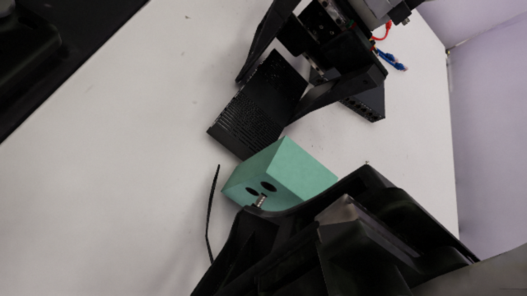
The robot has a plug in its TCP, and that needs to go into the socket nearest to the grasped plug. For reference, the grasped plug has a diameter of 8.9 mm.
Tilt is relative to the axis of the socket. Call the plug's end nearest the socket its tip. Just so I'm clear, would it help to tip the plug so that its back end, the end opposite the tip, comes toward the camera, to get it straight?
Yes

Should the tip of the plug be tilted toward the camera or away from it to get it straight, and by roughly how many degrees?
Away from the camera, 22°

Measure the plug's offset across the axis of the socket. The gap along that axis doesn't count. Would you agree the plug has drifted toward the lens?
No
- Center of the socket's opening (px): (268, 186)
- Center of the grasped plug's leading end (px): (264, 194)
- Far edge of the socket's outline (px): (267, 189)
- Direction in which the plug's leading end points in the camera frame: [0.55, -0.82, 0.12]
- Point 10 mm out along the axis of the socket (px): (262, 198)
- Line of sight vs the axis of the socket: 68°
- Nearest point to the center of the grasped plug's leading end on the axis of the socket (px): (266, 190)
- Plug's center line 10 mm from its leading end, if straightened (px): (258, 206)
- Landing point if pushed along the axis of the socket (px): (266, 190)
